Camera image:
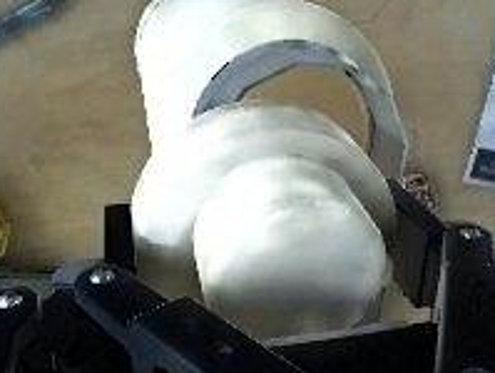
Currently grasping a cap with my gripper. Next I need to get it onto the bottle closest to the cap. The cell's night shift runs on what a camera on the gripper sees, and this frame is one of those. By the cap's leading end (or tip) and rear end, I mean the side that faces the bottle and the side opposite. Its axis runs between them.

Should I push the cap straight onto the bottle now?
No. Tilt the cap's rear end 5 degrees up in the image, pivoting on its leading end. Shift the cap 18.0 mm right and 12.0 mm up in the image. Then push it straight on.
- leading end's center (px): (253, 214)
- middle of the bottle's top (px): (311, 167)
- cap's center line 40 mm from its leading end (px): (287, 300)
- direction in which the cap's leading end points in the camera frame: [-0.04, -0.45, 0.89]
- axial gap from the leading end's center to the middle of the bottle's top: 5.6 mm
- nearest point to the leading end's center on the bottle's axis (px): (317, 174)
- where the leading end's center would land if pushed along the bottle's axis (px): (249, 206)
